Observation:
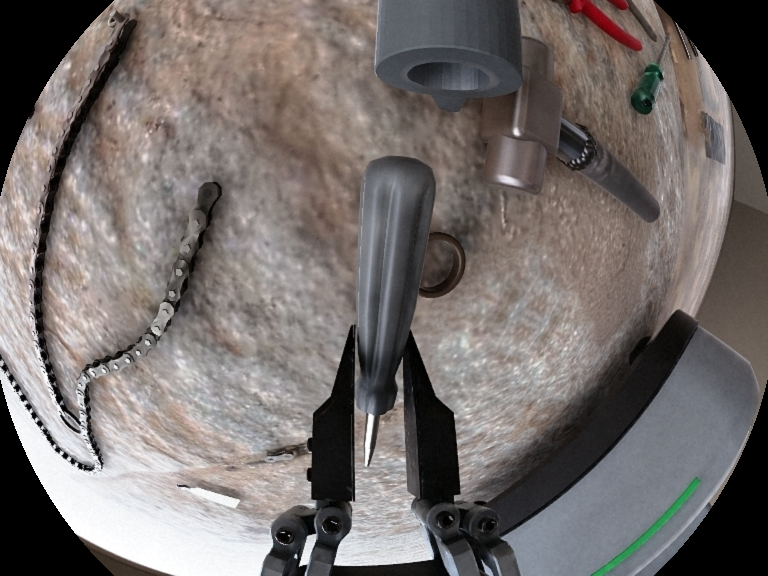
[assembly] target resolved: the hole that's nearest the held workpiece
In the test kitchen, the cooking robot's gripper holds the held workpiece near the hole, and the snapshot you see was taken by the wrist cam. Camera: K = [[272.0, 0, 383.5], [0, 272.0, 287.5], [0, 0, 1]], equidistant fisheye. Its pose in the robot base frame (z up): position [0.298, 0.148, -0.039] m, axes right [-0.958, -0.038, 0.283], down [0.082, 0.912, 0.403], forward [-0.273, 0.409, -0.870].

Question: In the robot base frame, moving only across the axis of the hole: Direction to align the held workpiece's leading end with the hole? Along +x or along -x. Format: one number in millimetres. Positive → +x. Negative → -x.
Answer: -14.1
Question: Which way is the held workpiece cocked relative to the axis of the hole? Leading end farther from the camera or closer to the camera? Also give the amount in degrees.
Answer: farther, 3°
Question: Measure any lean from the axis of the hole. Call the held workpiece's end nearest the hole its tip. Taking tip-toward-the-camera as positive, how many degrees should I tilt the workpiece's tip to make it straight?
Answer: 3 degrees
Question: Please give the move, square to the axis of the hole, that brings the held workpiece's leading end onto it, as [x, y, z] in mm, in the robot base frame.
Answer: [-14.1, 0.0, 0.0]
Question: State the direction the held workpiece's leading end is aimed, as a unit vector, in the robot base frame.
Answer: [-0.07, -1.00, -0.02]
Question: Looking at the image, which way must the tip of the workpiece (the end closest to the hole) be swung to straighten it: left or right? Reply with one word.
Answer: left
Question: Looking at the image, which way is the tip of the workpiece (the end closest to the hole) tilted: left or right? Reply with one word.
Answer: right
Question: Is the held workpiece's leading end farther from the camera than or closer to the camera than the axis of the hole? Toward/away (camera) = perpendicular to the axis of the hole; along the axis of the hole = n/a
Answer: closer
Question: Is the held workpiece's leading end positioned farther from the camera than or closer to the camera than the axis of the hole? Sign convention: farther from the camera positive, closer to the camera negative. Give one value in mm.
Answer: -5.8
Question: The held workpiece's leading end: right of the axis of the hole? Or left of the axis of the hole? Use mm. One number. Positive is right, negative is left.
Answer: -12.9
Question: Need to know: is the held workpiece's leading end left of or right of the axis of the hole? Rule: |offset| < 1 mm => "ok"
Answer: left
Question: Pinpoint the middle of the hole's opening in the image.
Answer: [448, 77]
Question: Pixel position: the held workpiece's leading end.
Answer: [401, 157]
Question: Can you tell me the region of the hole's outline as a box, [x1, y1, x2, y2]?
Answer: [406, 62, 491, 90]
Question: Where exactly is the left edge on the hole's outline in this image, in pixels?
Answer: [406, 75]
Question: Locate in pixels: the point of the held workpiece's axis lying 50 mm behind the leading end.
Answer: [384, 316]
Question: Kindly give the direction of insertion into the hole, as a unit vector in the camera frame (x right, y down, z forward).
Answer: [0.04, -0.91, -0.41]
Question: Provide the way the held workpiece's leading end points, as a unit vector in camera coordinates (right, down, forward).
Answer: [0.10, -0.92, -0.37]
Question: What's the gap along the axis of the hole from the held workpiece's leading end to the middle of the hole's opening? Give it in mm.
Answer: 27.9 mm
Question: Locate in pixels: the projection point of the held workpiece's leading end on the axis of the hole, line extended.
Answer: [445, 162]
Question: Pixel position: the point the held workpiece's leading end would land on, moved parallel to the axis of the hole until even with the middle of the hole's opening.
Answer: [405, 68]
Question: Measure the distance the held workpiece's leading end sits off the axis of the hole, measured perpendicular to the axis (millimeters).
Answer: 14.1 mm
